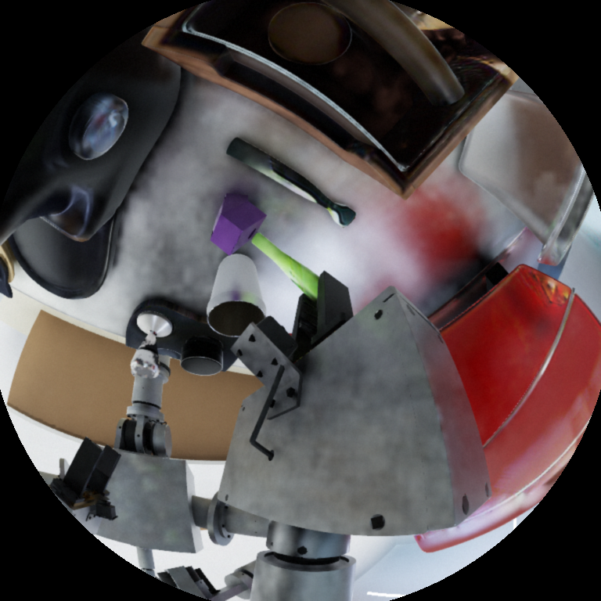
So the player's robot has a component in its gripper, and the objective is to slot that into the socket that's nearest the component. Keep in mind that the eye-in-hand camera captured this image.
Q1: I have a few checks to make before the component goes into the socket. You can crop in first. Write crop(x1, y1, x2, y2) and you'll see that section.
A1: crop(220, 190, 320, 290)
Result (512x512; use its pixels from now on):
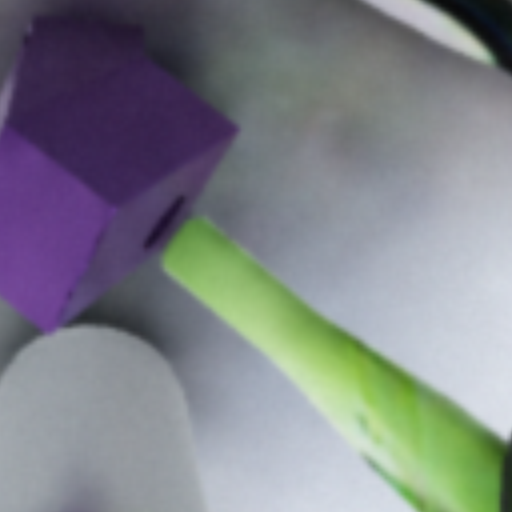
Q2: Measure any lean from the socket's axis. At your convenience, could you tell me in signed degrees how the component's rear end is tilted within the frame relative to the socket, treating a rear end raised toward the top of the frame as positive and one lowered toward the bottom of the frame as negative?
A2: -1.5°
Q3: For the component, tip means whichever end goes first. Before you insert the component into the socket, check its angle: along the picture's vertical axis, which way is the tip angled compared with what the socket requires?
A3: Up
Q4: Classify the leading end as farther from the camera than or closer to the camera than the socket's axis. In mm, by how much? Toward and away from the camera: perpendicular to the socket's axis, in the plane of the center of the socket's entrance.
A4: Hard to tell from this view: probably between 1.0 mm closer and 14.0 mm farther. A closer look or another angle would help.
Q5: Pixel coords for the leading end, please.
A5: (174, 235)
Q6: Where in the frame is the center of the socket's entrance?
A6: (164, 223)
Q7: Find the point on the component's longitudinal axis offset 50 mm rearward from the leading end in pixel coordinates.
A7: (393, 419)
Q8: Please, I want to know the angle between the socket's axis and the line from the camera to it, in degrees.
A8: 78.1°
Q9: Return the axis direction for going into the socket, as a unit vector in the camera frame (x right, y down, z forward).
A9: [-0.77, -0.61, -0.16]
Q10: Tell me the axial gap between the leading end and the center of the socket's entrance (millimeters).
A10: 2.3 mm
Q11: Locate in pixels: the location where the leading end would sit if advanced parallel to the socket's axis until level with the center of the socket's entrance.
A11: (164, 227)
